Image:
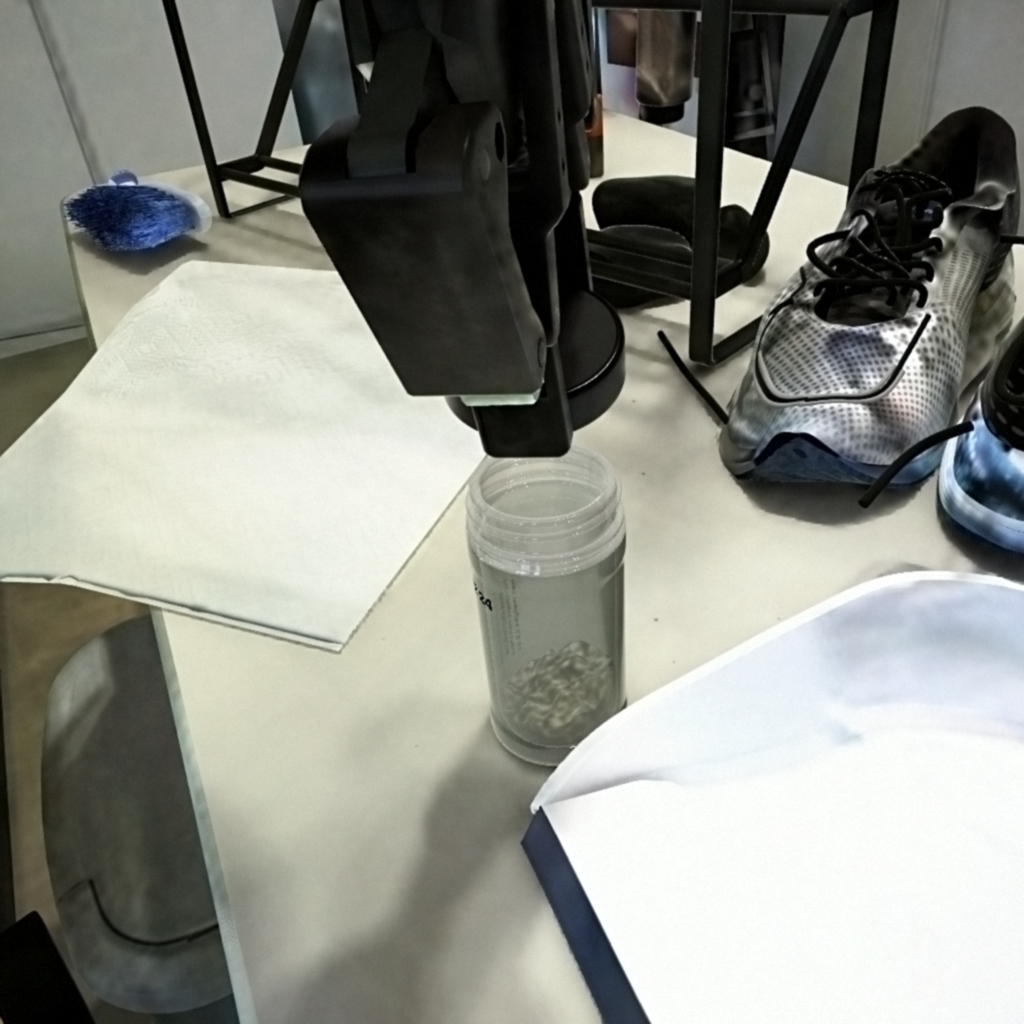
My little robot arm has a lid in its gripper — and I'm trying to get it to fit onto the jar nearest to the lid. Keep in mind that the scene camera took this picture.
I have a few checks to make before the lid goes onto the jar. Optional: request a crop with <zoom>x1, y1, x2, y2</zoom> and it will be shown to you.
<zoom>330, 190, 710, 570</zoom>
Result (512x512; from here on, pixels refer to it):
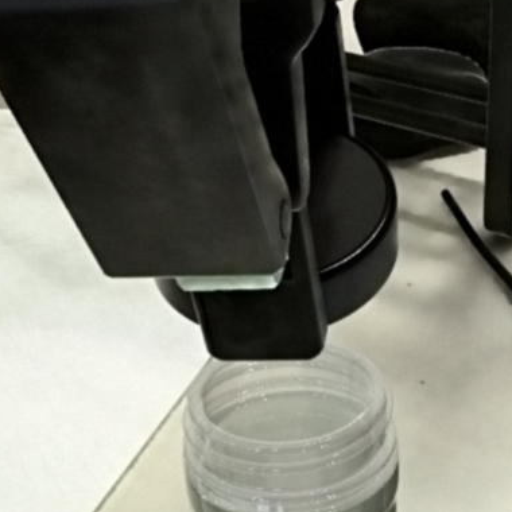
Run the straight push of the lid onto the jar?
No. Swing the lid's top 15° away from the camera, pivoting on its leading end. Shift the lid 3.7 mm toward the camera. Then guide it straight on.
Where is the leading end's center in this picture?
[273, 247]
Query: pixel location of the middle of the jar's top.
[285, 388]
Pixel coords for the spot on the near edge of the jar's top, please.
[290, 448]
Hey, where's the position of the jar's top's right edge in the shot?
[386, 381]
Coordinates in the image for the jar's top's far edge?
[281, 336]
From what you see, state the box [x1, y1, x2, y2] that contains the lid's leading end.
[151, 167, 398, 339]
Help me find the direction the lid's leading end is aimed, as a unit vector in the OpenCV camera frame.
[0.10, 0.62, 0.78]
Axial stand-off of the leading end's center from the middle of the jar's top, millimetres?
31.7 mm
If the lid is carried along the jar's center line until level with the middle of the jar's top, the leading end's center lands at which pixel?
[283, 379]
